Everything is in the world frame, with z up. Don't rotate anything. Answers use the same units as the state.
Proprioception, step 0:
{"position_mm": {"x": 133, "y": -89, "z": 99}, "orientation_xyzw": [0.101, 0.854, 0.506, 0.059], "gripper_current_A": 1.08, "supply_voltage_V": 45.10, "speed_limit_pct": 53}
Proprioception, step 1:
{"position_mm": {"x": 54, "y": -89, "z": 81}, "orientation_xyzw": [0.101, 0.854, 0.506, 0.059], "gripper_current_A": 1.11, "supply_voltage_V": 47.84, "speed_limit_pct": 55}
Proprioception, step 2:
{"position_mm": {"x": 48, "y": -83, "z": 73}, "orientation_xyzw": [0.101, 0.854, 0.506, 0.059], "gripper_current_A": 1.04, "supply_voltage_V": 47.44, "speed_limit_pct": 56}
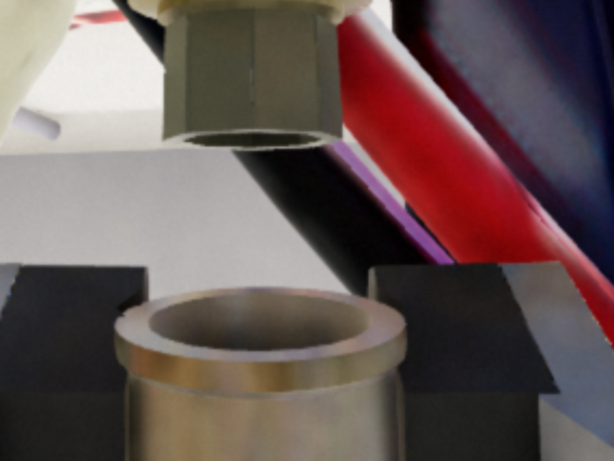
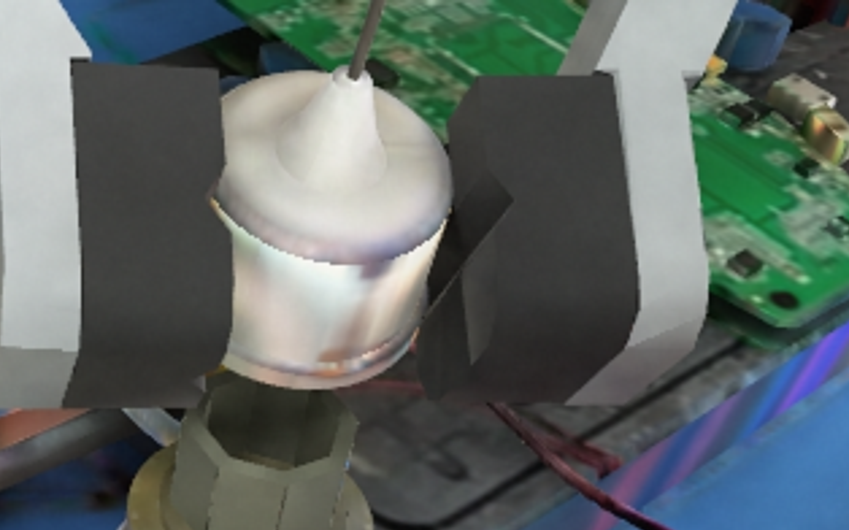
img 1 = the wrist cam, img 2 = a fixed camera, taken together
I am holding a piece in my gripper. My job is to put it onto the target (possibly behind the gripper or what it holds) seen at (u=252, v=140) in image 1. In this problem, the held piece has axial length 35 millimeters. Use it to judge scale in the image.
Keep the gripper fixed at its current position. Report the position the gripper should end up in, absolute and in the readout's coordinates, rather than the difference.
{"x": 48, "y": -83, "z": 73}
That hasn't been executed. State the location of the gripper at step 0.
{"x": 133, "y": -89, "z": 99}
